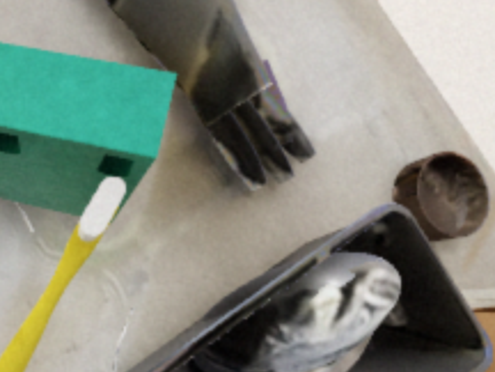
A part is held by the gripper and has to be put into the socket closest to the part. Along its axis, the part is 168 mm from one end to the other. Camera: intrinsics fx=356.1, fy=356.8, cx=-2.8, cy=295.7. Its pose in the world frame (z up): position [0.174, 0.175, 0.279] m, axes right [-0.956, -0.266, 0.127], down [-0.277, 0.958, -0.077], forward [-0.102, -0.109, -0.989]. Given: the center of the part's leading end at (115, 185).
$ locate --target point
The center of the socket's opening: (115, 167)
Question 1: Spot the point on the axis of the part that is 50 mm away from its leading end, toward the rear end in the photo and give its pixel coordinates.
(61, 278)
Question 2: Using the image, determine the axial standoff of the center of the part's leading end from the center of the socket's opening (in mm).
7.6 mm
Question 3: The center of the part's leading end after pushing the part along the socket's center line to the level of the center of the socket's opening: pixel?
(119, 169)
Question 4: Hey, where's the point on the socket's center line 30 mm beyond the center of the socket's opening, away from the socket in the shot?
(99, 230)
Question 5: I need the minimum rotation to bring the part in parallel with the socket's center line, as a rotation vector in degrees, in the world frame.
[-3, 0, 16]
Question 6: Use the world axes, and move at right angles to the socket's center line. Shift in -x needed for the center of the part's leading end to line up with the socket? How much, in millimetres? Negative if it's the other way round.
-2.4
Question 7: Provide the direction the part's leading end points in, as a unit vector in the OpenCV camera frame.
[0.52, -0.84, 0.19]
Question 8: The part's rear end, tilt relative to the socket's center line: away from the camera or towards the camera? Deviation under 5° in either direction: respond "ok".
Towards
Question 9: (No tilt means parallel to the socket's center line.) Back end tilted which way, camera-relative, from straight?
Toward the camera.
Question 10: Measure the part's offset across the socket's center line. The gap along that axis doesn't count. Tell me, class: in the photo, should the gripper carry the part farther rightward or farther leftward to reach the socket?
It should carry it farther leftward.
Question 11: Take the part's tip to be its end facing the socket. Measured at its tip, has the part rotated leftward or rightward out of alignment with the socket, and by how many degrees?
Rightward, 14°
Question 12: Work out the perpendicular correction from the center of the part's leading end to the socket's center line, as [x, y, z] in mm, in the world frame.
[2.4, 0.0, 1.1]
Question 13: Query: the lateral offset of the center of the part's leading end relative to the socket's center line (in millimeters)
2.6 mm
